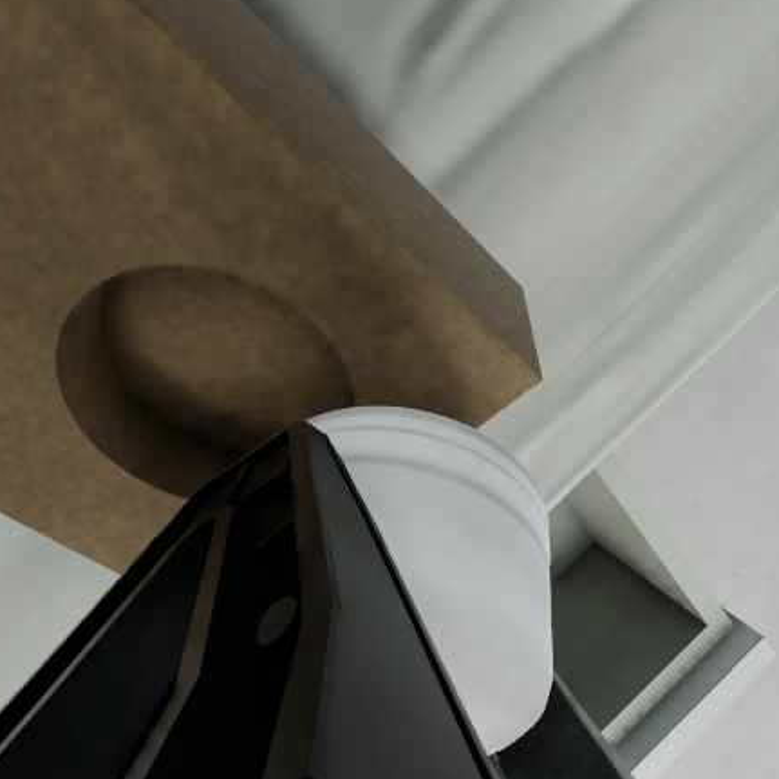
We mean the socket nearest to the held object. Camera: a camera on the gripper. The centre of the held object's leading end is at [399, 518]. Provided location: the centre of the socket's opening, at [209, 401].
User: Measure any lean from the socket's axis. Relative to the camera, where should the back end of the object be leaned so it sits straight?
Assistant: Toward the camera

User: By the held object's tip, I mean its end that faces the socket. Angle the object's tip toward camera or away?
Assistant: away

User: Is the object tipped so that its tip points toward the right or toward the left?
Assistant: Its tip points toward the right.
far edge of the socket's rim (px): [193, 500]
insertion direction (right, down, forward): [0.00, -0.60, 0.80]
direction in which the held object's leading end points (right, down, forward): [0.11, -0.65, 0.75]
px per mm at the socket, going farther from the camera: 6.3
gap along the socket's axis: 15 mm
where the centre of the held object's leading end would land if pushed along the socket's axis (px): [405, 433]
